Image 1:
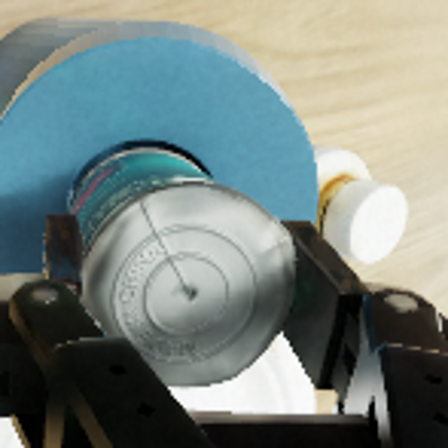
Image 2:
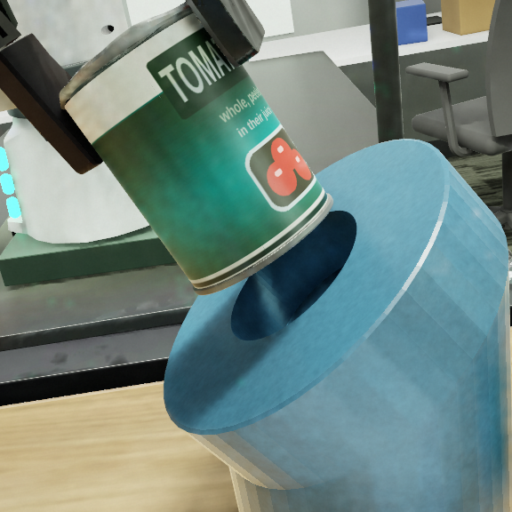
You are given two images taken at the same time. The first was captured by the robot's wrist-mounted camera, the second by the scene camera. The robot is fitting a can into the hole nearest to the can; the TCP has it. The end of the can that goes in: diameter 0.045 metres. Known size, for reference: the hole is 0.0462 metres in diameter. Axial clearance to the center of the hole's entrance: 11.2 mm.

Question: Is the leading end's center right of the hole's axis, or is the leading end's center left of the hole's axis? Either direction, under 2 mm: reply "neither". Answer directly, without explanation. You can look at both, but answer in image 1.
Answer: neither
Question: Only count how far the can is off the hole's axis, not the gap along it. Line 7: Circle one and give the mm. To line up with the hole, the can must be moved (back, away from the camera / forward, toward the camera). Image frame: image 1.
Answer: Back, away from the camera, 0.8 mm
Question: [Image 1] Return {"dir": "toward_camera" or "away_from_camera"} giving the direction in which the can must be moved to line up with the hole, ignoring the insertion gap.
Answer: {"dir": "away_from_camera"}
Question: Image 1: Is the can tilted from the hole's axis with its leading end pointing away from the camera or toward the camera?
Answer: Away
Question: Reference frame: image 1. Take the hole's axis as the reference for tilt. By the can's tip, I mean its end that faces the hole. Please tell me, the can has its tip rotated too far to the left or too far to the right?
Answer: Too far to the left.
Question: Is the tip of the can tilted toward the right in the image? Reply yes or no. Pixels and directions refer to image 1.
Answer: no
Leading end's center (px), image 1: [142, 225]
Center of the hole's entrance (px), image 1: [142, 212]
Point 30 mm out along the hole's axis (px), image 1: [143, 258]
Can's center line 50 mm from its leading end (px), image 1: [174, 275]
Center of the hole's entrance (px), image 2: [291, 273]
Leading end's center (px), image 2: [263, 245]
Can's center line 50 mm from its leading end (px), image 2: [156, 89]
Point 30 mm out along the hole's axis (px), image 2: [215, 200]
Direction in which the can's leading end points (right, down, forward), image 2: [0.56, 0.80, 0.21]
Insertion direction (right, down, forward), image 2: [0.68, 0.64, 0.36]
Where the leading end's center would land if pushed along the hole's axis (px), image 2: [291, 271]
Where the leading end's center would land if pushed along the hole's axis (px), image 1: [142, 209]
